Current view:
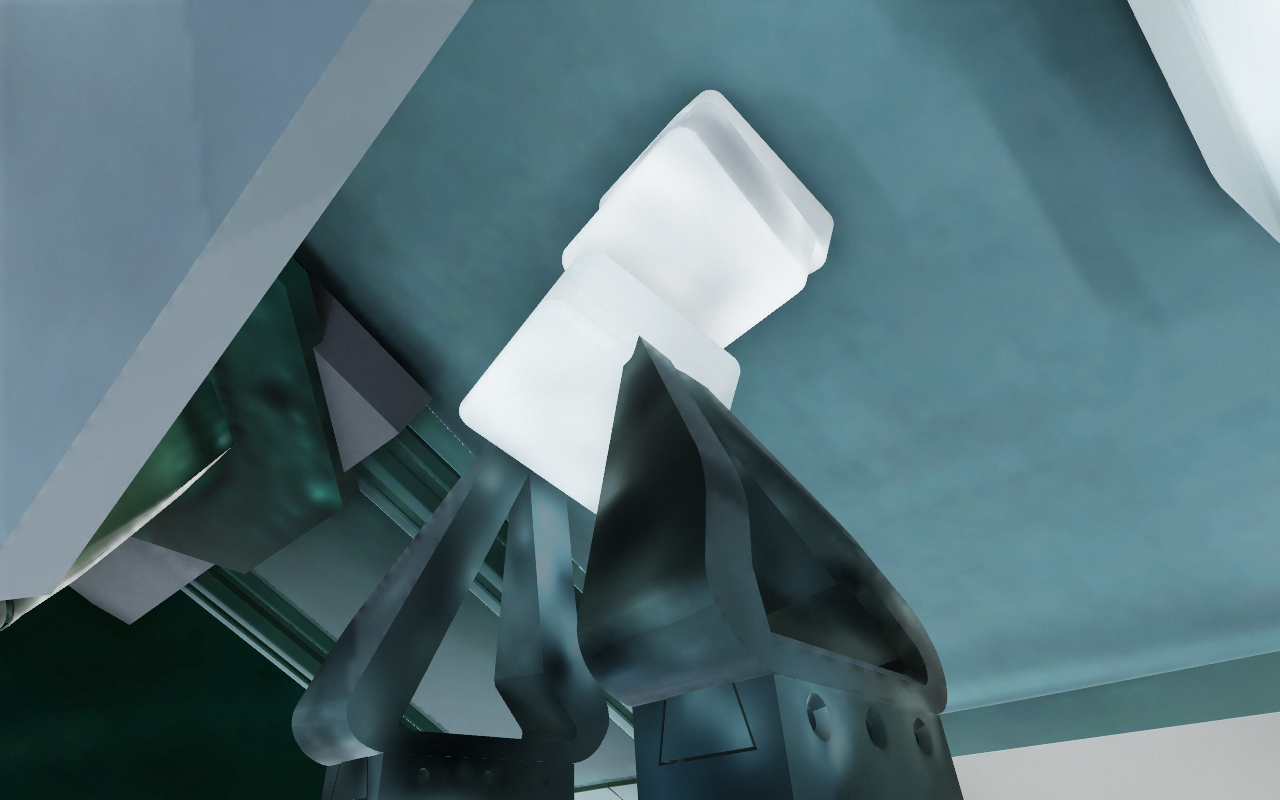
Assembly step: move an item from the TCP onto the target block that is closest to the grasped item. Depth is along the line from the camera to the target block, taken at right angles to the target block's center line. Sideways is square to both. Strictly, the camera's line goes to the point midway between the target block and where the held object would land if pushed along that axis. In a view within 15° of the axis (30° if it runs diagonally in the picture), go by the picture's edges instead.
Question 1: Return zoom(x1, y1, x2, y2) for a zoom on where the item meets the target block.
zoom(220, 0, 920, 700)
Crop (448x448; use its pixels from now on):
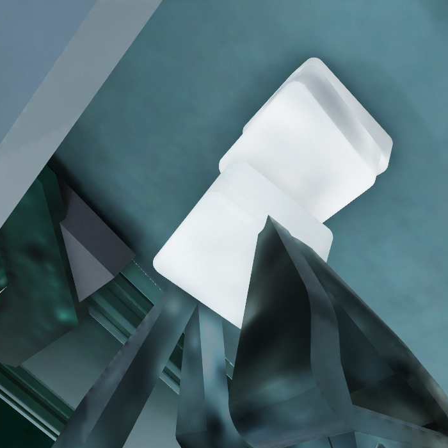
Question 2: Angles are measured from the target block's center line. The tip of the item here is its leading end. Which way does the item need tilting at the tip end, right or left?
Right
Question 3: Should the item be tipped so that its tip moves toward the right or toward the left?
Its tip should move toward the right.
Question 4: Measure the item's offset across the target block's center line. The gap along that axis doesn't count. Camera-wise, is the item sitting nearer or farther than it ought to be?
farther
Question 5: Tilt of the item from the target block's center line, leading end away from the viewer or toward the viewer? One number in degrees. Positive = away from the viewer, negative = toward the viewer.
-1
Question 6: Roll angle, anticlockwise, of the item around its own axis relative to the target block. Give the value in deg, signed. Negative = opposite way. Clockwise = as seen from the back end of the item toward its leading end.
+6
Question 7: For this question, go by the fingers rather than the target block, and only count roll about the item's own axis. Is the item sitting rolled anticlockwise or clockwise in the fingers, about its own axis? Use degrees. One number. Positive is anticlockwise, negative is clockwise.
+11
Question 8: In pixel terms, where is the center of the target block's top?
(292, 172)
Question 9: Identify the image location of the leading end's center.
(253, 232)
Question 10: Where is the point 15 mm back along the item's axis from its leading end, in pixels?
(238, 259)
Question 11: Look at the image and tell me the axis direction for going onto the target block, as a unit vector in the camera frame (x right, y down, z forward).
[0.29, -0.55, 0.78]
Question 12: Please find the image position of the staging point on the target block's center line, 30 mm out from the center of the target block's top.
(263, 218)
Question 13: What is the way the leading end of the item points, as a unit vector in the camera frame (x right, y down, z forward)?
[0.27, -0.59, 0.76]
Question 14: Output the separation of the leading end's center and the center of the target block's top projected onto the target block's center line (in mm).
7
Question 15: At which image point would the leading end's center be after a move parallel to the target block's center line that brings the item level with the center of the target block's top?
(259, 221)
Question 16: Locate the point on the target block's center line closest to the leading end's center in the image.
(286, 181)
